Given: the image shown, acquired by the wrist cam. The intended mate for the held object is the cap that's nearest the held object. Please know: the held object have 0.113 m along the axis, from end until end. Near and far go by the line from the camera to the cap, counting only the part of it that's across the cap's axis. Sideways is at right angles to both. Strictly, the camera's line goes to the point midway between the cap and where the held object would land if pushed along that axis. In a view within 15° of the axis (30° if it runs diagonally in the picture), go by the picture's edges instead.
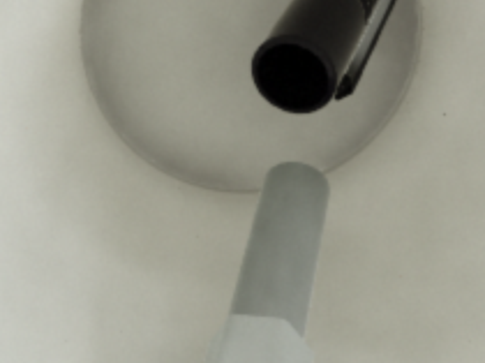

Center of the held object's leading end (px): [296, 188]
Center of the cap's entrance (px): [292, 76]
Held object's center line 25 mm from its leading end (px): [263, 337]
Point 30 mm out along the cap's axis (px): [217, 208]
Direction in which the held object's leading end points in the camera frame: [0.17, -0.48, 0.86]
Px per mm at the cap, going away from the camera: 6.0
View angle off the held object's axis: 41°
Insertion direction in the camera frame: [0.31, -0.41, 0.86]
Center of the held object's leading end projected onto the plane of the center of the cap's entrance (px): [321, 136]
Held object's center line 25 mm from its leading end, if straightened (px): [232, 322]
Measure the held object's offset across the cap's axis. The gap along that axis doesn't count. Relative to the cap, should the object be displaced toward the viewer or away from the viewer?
Toward the viewer
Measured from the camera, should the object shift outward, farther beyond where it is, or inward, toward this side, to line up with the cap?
Inward
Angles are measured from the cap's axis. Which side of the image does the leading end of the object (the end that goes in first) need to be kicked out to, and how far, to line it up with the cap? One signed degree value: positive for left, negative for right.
-9°
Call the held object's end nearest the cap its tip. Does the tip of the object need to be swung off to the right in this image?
Yes.
